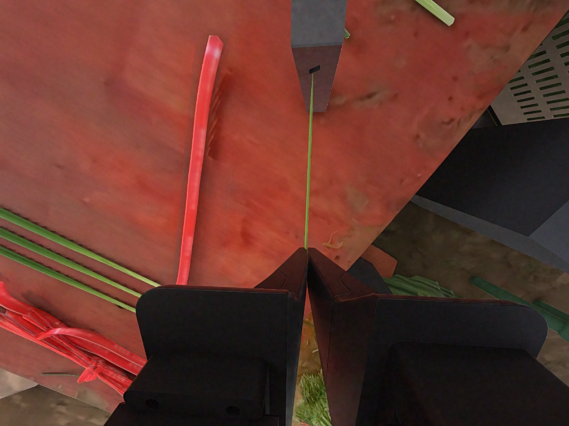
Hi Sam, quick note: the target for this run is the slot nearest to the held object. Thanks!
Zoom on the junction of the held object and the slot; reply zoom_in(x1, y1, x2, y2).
zoom_in(270, 40, 370, 140)
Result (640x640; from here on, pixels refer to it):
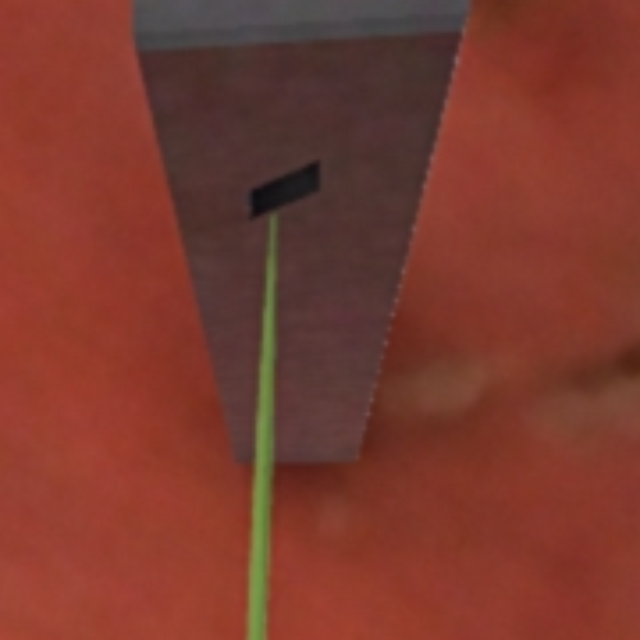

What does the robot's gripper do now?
Swing the held object's back end 4.4° further from the camera, pivoting on its leading end. Shift the held object 2 mm nearer to the camera. Then guide it straight in.
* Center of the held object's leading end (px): [273, 213]
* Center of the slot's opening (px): [282, 191]
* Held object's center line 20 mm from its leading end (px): [260, 532]
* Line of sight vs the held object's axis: 68.1°
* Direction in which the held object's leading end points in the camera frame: [0.01, -0.97, -0.23]
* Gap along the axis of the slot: 0 mm
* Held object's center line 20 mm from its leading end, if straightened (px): [258, 536]
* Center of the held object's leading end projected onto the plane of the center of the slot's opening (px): [274, 205]
